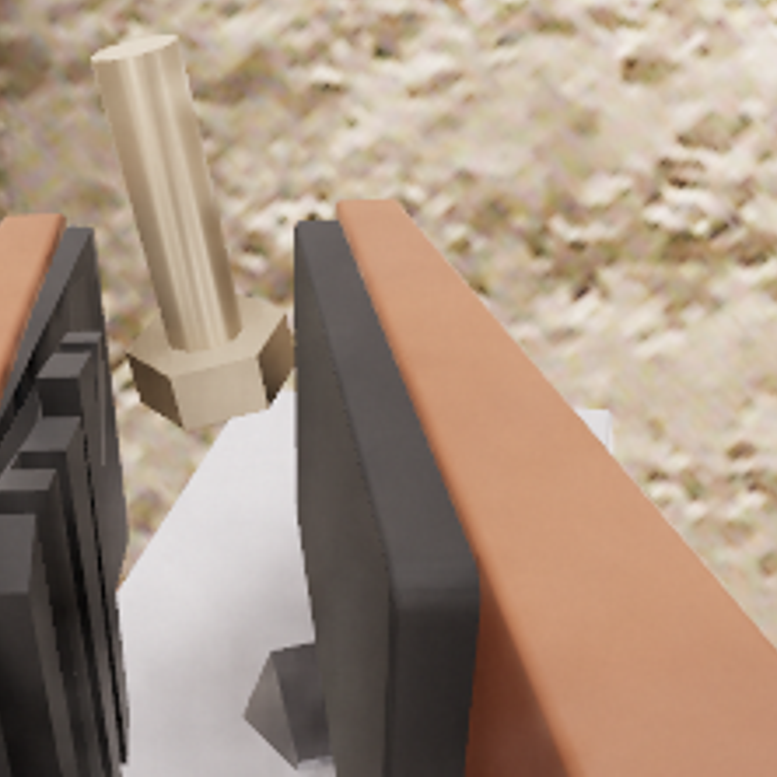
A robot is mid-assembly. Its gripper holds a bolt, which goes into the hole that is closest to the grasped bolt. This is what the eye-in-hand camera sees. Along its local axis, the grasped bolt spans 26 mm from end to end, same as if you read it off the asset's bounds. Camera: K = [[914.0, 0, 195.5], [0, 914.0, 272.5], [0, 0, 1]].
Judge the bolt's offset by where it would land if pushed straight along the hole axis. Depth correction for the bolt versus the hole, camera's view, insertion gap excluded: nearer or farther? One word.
nearer
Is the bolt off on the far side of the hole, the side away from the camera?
Yes
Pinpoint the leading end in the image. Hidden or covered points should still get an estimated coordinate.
(218, 382)
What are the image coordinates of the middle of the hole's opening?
(324, 697)
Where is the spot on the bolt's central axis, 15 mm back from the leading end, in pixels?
(172, 202)
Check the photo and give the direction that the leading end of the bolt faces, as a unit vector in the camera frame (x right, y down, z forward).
[0.22, 0.89, 0.40]
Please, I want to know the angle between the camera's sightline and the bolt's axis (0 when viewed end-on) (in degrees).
59
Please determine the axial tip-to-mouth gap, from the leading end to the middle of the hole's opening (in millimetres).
31.7
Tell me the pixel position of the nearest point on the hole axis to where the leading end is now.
(257, 395)
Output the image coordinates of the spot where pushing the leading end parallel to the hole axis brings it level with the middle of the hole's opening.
(289, 676)
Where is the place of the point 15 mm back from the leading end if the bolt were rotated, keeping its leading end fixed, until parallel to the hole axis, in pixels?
(174, 202)
